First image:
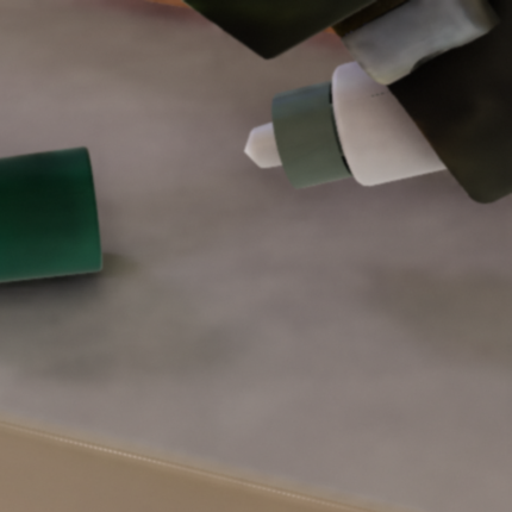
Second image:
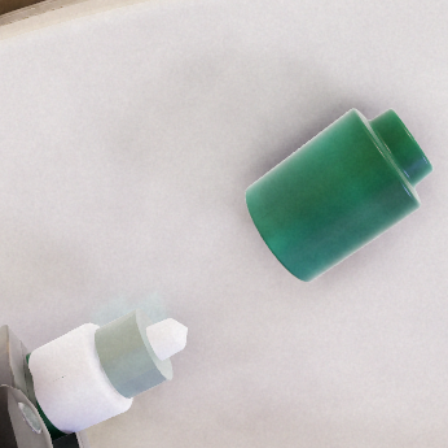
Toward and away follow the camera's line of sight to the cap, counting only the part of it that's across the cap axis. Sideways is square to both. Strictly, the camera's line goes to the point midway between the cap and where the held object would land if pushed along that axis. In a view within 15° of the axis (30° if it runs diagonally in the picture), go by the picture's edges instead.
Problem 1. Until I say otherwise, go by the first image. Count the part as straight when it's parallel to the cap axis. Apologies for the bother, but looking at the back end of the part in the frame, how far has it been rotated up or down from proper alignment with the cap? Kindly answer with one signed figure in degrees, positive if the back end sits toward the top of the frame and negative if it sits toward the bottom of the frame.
+6°

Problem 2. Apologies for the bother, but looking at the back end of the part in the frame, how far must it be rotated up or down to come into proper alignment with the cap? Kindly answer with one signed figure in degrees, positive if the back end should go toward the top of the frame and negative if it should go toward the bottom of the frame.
-6°

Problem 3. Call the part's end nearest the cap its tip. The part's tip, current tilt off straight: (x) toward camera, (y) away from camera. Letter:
y

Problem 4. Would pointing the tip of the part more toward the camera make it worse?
No

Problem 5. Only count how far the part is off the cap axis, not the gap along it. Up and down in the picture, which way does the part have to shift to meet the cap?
Down

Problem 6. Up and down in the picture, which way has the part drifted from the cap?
Up

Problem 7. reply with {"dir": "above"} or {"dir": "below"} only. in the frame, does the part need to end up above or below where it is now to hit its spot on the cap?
{"dir": "below"}
